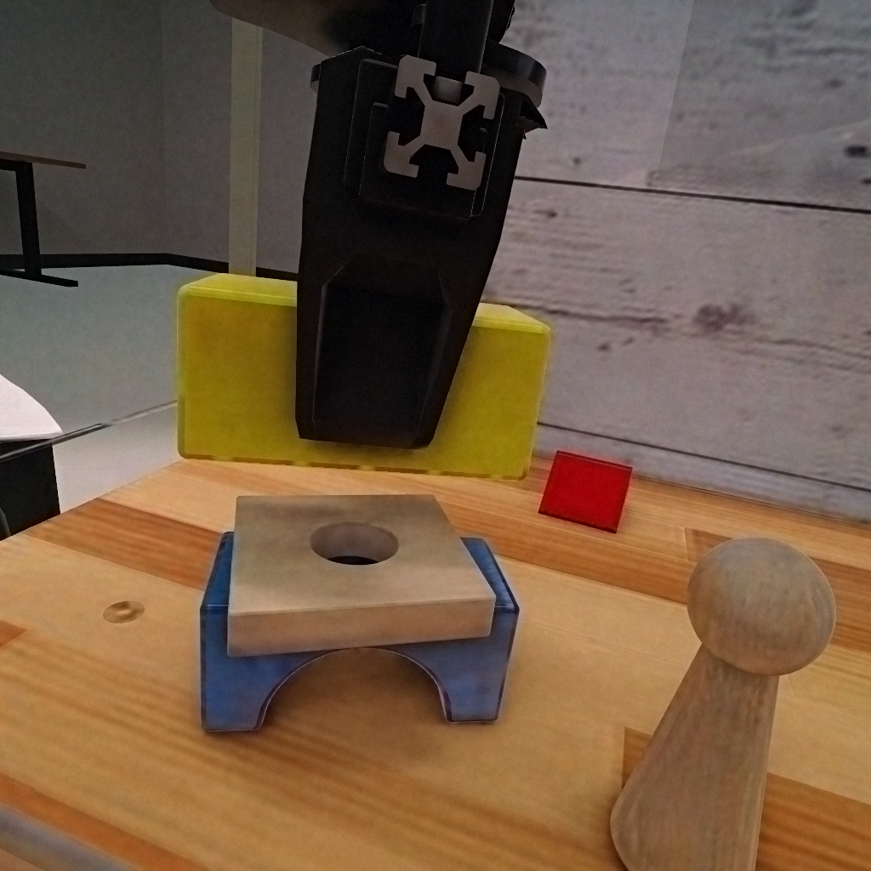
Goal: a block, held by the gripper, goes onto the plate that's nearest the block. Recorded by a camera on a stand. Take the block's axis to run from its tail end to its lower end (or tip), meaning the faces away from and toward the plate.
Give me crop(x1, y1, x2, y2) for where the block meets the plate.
crop(110, 230, 610, 730)
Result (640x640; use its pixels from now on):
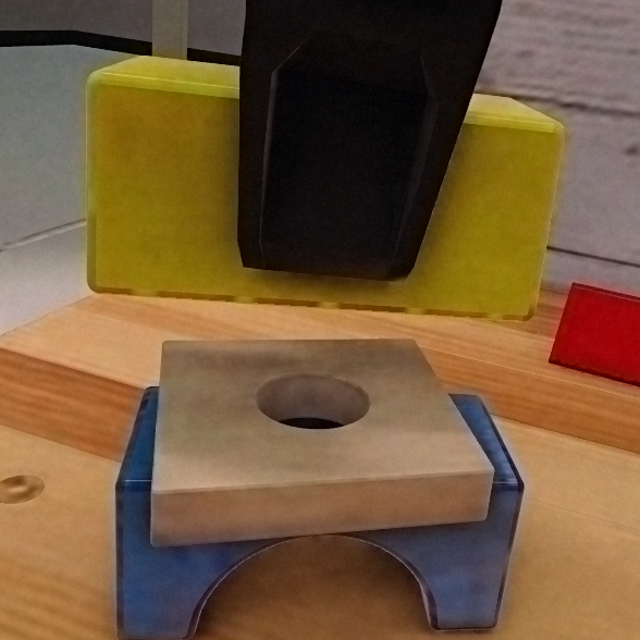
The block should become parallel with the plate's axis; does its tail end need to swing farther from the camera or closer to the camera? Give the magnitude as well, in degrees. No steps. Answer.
closer, 1 deg
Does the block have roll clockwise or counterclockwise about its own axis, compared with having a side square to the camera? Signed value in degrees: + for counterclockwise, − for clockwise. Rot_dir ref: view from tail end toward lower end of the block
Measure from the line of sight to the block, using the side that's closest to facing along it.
3
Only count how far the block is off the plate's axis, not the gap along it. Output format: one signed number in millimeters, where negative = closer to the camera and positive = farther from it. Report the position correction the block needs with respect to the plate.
-4.2
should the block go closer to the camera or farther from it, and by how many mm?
closer to the camera, 4.2 mm
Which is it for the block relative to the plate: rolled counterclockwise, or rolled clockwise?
clockwise
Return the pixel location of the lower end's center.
[319, 278]
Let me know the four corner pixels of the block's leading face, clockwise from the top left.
[129, 235], [492, 264], [536, 326], [84, 296]
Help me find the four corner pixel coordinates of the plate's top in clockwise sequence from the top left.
[158, 338], [415, 336], [499, 470], [149, 491]
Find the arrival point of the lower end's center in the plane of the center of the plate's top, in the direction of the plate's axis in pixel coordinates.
[310, 384]
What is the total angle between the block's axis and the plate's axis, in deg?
1 deg
